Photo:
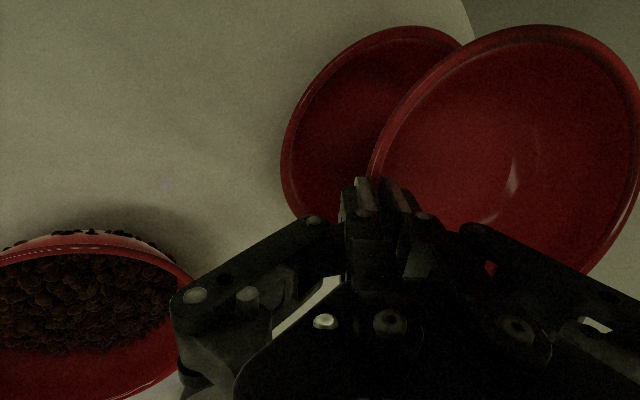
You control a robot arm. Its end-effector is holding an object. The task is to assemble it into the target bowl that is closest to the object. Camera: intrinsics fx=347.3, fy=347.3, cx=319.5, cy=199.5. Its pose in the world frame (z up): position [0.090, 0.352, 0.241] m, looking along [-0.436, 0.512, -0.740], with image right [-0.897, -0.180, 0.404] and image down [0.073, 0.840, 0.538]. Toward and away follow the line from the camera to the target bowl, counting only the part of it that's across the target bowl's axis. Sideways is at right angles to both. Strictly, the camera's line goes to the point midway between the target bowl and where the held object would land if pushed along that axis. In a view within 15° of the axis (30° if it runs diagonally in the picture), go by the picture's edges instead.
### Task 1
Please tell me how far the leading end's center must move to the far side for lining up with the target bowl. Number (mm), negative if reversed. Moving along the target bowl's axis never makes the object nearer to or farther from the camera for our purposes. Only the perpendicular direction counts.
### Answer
-25.0

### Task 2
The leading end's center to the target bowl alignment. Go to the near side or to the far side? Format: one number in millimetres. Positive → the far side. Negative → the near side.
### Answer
-25.0

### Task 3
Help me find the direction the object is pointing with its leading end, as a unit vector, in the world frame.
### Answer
[-0.26, 0.24, -0.93]

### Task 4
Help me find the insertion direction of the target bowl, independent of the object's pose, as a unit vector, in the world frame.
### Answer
[0.00, 0.00, -1.00]

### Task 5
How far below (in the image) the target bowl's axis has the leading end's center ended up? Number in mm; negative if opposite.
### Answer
-15.4

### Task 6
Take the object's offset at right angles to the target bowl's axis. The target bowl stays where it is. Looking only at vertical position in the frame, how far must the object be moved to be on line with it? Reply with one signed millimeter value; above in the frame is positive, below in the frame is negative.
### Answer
-15.4 mm

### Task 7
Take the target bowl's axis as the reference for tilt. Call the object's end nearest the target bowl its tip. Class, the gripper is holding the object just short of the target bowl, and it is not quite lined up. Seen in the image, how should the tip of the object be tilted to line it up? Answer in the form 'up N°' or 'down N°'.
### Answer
up 5°

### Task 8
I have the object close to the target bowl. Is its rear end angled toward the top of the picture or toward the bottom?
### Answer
Top

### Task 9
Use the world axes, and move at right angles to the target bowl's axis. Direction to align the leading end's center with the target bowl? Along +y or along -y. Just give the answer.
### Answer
+y

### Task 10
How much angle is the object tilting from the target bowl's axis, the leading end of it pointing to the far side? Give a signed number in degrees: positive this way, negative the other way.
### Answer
+20

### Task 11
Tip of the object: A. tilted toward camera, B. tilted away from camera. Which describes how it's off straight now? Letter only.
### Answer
B

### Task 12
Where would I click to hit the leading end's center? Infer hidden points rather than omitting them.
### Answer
(453, 170)

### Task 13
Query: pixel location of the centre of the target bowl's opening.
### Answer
(390, 152)

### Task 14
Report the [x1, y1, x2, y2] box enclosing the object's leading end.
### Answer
[389, 100, 514, 233]

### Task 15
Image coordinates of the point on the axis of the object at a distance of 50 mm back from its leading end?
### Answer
(503, 192)

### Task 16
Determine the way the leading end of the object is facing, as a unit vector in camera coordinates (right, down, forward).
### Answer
[-0.19, -0.32, 0.93]

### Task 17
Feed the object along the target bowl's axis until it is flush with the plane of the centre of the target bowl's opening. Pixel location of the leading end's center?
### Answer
(422, 149)
